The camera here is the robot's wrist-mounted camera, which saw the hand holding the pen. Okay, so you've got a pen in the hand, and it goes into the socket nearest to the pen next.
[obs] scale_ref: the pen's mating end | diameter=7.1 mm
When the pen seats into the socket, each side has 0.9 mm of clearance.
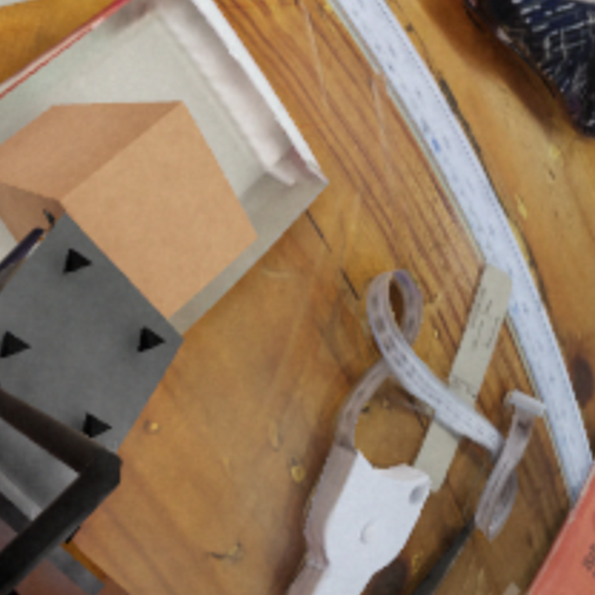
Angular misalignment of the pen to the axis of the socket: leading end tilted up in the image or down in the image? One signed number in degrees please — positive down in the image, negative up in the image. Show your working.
Leading end at (46, 233)
10 mm back along its center line: (18, 262)
If it were straight, that would be at (15, 258)
The difference has a component of 5.5 px down in the image
At about 3.97 px/mm, that's 5.5 / 3.97 = 1.4 mm
Its back end leans asin(1.4 / 10) = 8° that way, so its leading end points up in the image
Answer: -8
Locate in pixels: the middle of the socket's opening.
(56, 226)
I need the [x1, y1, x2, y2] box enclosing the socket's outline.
[45, 212, 67, 240]
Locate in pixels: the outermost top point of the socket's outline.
(45, 212)
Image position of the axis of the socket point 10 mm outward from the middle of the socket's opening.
(25, 250)
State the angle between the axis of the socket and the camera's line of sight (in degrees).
78°
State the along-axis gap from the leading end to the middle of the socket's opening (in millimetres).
3.0 mm
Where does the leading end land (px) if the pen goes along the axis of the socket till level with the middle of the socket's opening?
(55, 226)
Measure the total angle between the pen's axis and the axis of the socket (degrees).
8°
